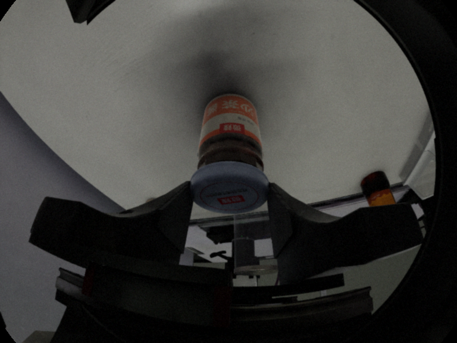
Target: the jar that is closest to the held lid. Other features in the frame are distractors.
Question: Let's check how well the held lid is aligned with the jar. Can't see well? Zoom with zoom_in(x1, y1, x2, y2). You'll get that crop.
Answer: zoom_in(190, 90, 320, 220)
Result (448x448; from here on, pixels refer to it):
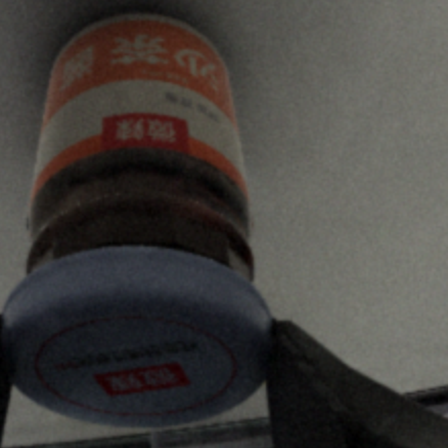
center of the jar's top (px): [140, 313]
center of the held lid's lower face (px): [136, 331]
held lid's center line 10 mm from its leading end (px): [135, 369]
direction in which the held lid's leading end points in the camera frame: [0.02, -0.80, 0.60]
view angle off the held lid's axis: 58°
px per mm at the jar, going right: 4.0
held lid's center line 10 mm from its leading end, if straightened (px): [136, 369]
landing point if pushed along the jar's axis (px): [136, 299]
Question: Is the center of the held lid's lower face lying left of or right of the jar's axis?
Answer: left
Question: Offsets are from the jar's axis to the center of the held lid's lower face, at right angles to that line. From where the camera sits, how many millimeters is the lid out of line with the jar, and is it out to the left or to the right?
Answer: 0.8 mm, to the left
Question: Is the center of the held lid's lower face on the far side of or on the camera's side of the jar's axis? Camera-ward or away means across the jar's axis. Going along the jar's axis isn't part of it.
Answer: camera's side
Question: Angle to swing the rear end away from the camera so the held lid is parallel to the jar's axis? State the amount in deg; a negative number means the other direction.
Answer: 0
